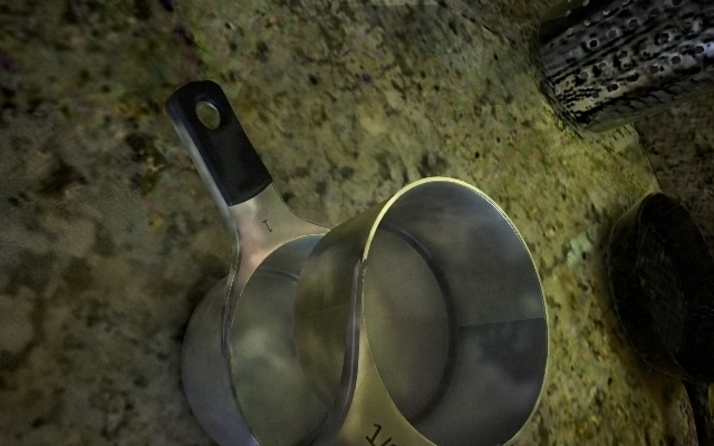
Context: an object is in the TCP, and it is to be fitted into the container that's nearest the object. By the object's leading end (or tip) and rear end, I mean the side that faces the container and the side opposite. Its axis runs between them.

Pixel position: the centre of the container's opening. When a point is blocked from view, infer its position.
(337, 348)
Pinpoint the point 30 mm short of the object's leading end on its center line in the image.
(454, 311)
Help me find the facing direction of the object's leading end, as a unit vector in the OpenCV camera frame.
[-0.62, 0.23, 0.75]
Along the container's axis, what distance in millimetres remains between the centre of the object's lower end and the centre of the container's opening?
36 mm
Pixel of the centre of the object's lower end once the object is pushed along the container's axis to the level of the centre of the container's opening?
(311, 335)
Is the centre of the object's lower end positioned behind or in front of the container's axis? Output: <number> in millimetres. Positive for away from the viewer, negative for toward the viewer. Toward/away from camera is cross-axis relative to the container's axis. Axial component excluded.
-10
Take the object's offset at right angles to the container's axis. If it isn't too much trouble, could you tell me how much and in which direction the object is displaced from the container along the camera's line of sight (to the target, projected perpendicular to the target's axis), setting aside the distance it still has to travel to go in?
10 mm toward the camera
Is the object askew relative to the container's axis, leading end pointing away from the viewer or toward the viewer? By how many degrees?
away, 1°
